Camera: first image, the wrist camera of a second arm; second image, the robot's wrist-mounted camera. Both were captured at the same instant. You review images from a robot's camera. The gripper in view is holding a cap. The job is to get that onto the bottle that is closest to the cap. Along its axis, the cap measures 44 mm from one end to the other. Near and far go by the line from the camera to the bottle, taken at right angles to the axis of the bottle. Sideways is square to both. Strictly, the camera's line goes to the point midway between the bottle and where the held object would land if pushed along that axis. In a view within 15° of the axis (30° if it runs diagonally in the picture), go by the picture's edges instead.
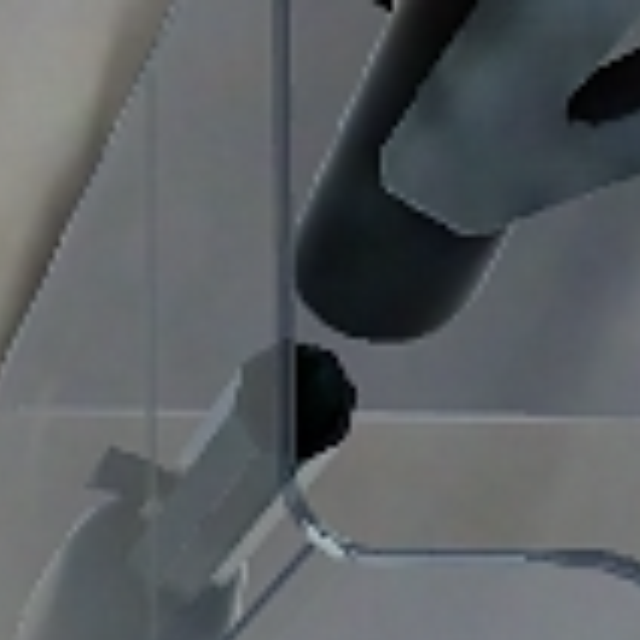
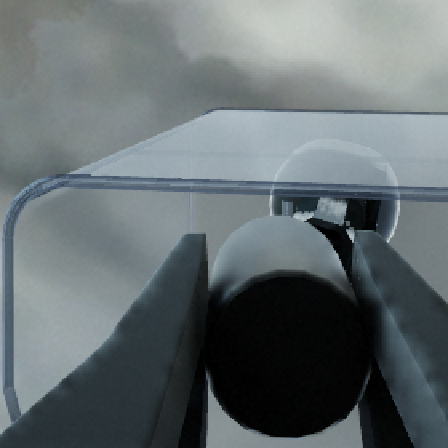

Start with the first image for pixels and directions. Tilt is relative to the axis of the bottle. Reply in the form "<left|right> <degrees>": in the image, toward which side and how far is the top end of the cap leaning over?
left 10
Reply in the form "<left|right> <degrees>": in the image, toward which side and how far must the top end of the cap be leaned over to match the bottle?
right 10
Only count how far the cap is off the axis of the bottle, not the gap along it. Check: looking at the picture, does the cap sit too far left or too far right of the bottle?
Too far left
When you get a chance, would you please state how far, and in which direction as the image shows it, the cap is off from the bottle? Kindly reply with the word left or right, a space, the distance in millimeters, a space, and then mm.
left 1.3 mm
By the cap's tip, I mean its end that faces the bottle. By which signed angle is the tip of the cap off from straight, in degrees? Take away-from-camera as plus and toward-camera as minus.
-4°
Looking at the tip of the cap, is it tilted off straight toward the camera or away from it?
Toward
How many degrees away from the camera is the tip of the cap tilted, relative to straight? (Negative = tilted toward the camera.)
-4°
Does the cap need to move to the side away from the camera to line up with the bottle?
Yes
